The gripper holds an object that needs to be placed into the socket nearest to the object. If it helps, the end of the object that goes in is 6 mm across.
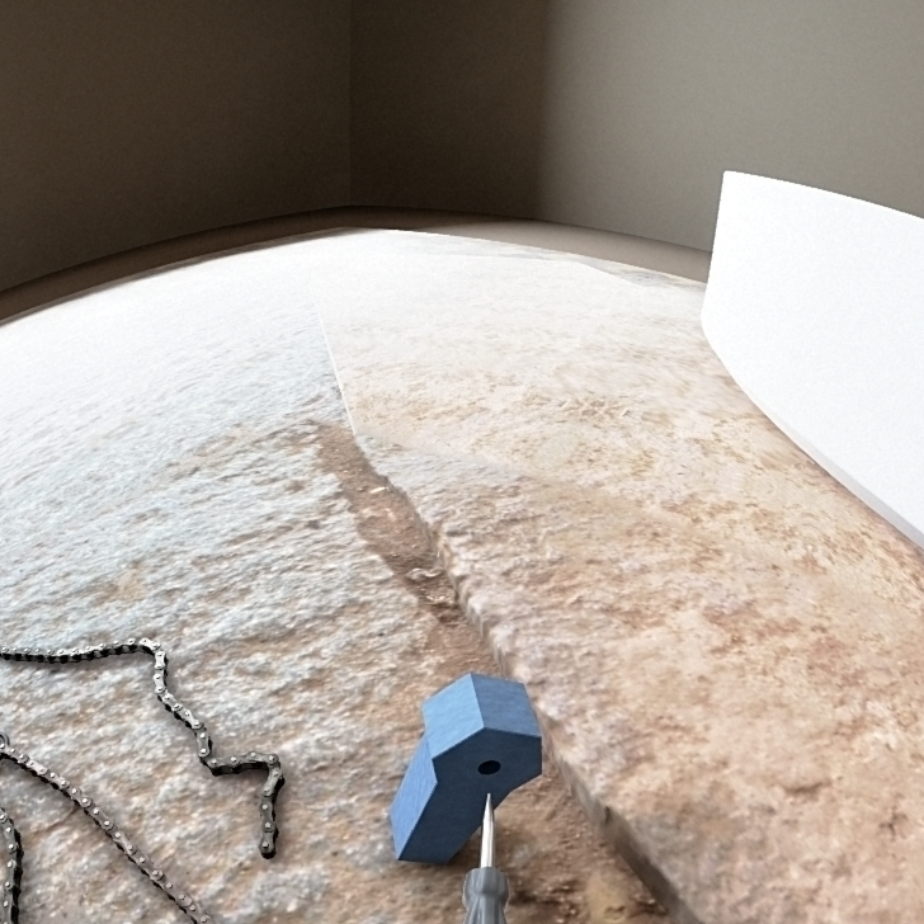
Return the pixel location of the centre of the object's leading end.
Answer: (489, 795)

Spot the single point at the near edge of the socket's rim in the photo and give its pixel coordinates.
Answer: (487, 761)

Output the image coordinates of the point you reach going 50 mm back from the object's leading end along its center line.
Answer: (487, 876)

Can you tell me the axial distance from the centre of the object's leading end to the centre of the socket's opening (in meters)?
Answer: 0.0136 m

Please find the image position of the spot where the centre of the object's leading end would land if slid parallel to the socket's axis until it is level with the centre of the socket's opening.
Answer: (483, 770)

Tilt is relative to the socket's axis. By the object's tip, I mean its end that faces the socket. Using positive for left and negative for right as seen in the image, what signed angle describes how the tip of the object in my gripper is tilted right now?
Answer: -9°

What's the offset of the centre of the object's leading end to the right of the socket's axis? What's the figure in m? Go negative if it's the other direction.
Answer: -0.0029

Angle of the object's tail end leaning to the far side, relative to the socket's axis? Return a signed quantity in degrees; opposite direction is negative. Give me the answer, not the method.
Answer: -20
